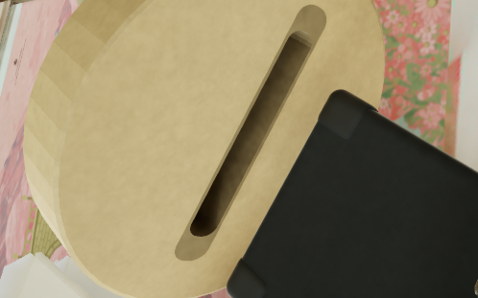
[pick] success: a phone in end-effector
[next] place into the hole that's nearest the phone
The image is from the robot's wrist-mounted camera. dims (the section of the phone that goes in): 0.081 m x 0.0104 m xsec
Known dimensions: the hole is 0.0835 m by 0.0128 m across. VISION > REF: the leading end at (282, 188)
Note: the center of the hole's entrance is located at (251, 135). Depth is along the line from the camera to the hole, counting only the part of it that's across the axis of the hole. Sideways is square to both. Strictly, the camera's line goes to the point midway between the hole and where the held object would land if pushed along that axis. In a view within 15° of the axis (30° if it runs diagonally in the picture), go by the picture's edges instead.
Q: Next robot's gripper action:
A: Move the phone 7.9 mm toward the top of the picture and 7.7 mm nearer to the camera. Then push it straight in.
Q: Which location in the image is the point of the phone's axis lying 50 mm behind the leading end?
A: (388, 274)
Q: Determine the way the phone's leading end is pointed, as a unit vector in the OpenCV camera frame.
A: [-0.67, -0.38, 0.64]
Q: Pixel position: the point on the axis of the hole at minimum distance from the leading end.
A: (286, 161)
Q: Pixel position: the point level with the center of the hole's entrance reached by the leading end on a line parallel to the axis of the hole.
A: (249, 161)
